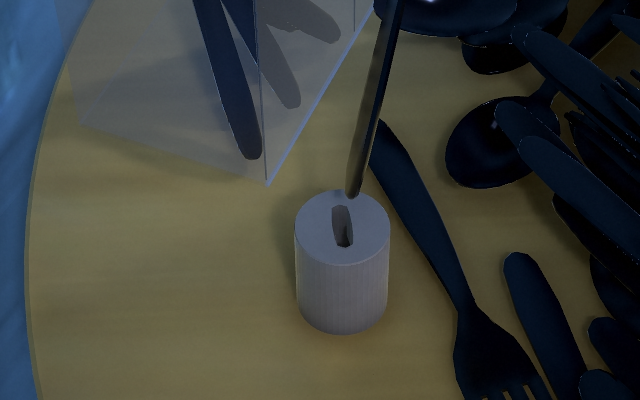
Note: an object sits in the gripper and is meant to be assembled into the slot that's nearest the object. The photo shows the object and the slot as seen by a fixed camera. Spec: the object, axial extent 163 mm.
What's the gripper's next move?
Swing the object's back end 9 degrees left and 3 degrees towards the camera, pivoting on its bottom. Move the object 2.0 mm left. Then guide it straight in.
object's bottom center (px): [349, 193]
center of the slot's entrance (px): [342, 225]
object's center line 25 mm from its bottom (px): [364, 130]
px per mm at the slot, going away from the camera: 2.8
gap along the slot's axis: 13.9 mm
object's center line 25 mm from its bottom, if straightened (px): [350, 133]
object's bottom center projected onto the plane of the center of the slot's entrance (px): [349, 223]
